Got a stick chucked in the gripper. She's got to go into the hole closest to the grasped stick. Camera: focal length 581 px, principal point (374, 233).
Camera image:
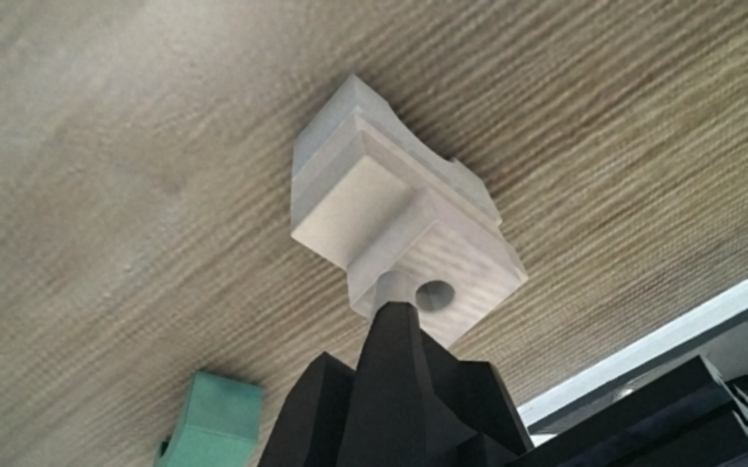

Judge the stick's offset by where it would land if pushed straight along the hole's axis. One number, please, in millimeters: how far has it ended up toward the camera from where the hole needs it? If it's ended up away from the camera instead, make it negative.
+7.7 mm
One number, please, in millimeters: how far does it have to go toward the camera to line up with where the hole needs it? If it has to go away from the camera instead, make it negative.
-7.7 mm
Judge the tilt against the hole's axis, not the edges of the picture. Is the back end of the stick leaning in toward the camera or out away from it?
toward
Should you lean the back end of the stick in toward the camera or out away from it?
away
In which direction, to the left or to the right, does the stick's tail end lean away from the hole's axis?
left
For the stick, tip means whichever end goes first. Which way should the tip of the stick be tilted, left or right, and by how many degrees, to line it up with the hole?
Left, 10 degrees
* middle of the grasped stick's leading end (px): (395, 286)
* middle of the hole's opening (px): (434, 298)
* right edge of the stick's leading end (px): (415, 283)
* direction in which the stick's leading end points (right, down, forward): [0.09, -0.51, 0.86]
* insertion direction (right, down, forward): [-0.10, -0.55, 0.83]
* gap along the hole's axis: 2.0 mm
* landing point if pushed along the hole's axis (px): (394, 281)
